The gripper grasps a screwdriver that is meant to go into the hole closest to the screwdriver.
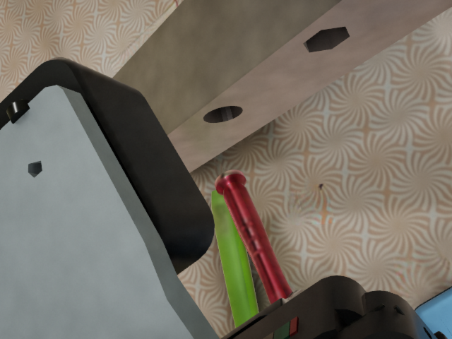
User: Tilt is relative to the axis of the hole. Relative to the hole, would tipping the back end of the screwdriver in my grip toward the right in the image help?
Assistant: No
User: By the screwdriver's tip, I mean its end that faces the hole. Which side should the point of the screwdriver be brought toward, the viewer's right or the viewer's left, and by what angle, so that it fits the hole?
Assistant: The viewer's right, 8°
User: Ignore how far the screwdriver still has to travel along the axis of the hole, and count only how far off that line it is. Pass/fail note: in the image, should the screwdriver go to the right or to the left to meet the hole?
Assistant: To the right
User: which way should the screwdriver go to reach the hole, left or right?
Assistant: right
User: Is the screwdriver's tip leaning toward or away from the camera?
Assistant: It's leaning away from the camera.
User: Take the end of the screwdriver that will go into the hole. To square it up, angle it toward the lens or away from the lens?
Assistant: Toward the lens
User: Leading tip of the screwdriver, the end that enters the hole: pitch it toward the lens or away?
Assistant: Toward the lens
